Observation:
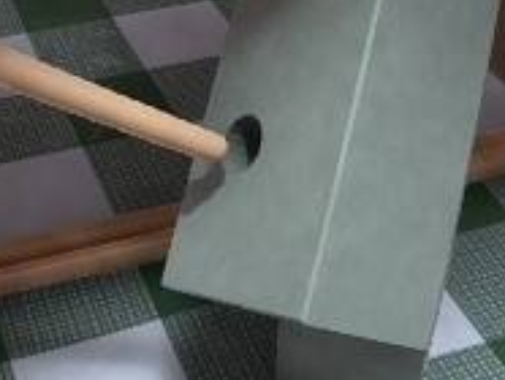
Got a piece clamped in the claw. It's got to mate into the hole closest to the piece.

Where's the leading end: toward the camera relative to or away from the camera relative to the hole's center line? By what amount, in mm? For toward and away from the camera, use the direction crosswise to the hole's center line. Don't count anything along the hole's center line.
0 mm

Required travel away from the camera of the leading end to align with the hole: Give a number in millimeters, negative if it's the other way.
0

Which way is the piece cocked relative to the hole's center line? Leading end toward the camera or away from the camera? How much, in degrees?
14.9° toward

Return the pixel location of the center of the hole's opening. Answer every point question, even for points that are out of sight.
(241, 144)

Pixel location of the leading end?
(223, 152)

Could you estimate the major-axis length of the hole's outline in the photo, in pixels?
64

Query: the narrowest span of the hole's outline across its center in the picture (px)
37

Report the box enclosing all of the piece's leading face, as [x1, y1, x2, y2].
[216, 138, 230, 165]

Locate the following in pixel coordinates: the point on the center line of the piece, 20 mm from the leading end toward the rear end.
(101, 105)

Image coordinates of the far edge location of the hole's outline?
(224, 138)

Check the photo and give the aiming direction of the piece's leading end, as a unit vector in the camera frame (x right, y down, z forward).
[0.85, 0.36, 0.38]

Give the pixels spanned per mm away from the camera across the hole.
3.9

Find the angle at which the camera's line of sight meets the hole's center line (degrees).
54.1

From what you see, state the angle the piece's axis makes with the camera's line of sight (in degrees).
69.8

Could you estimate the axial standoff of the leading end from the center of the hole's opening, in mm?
2

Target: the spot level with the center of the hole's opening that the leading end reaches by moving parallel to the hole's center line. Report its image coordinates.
(235, 156)

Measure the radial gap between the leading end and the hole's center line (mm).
2

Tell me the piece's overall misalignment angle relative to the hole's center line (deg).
14.9
